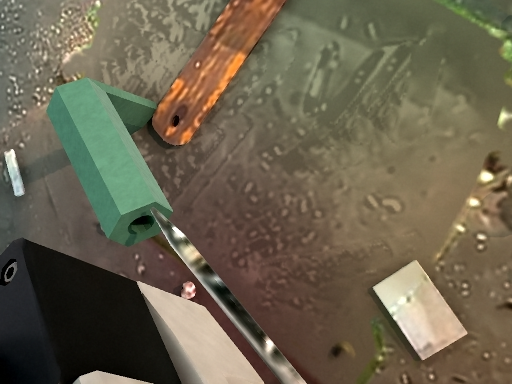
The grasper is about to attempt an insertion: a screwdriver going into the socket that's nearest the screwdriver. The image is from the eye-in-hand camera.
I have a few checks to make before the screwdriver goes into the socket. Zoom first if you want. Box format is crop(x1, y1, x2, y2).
crop(80, 120, 240, 280)
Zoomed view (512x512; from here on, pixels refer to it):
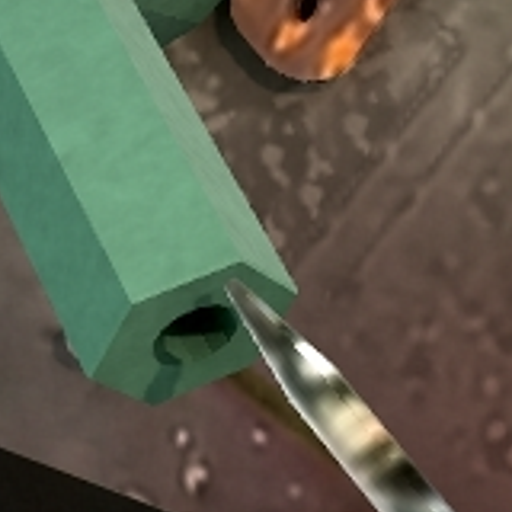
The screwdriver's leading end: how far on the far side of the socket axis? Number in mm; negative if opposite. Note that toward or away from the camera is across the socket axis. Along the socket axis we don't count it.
-9.5
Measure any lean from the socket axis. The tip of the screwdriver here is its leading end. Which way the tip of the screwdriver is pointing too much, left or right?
It points too much to the left.
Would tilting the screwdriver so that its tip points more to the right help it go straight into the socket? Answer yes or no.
yes
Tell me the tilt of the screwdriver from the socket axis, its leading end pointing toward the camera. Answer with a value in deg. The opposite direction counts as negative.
5
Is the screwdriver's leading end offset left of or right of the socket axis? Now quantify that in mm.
5.5 mm right
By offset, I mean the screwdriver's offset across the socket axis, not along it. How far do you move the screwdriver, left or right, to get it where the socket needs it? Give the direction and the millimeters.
5.5 mm left
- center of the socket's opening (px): (196, 335)
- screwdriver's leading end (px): (230, 283)
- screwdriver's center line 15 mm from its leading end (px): (320, 393)
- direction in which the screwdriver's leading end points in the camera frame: [-0.63, -0.69, 0.36]
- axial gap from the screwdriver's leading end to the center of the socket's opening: 2.3 mm
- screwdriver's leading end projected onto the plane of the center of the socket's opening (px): (221, 265)
